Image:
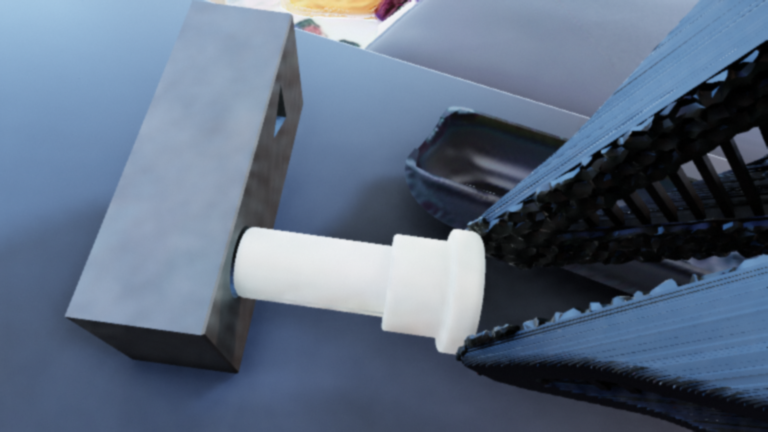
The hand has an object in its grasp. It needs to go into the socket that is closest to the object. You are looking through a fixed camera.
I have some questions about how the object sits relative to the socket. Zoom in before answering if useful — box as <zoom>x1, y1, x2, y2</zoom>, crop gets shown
<zoom>130, 42, 520, 432</zoom>
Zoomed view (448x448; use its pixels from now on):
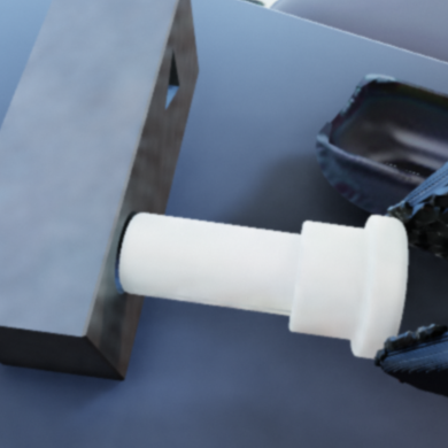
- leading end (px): [129, 252]
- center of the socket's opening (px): [128, 252]
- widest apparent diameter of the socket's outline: 84 px
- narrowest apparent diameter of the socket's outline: 21 px
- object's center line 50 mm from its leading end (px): [391, 288]
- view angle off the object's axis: 76.2 deg
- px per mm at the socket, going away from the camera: 1.3
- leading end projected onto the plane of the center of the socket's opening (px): [120, 250]
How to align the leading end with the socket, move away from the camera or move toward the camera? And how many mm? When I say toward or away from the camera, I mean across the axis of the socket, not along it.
away, 6 mm
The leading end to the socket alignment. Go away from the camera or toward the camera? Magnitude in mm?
away, 6 mm
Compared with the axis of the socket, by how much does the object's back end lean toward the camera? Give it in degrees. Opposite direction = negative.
-0.2
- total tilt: 0.3 deg
